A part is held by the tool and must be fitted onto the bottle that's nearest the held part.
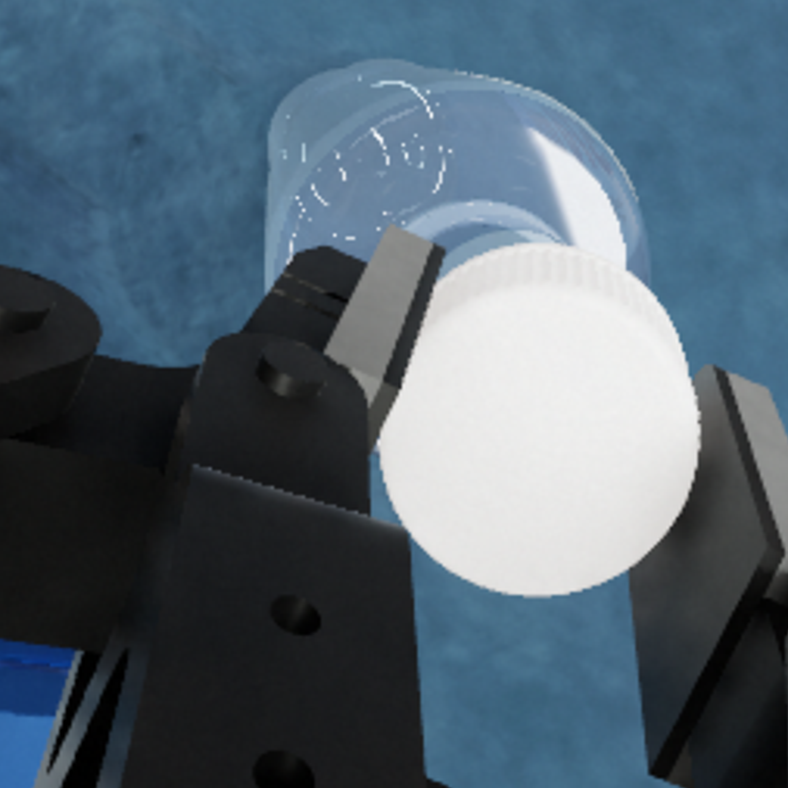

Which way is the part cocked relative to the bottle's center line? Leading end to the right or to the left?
Right
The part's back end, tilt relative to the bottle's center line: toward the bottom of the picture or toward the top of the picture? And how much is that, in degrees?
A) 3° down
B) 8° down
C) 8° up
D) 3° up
A
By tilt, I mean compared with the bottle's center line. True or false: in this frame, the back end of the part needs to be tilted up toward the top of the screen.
True
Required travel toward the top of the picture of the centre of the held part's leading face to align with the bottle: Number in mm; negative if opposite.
-0.3
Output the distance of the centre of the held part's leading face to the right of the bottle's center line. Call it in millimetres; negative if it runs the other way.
0.5
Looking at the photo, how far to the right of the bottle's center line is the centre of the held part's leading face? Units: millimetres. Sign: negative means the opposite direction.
0.5
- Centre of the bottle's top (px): [477, 317]
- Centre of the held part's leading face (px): [538, 389]
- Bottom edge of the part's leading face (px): [538, 534]
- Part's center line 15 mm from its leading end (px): [540, 444]
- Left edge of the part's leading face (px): [389, 389]
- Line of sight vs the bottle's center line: 17°
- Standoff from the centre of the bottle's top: 35.4 mm
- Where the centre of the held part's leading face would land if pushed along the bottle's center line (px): [480, 314]
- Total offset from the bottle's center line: 0.6 mm
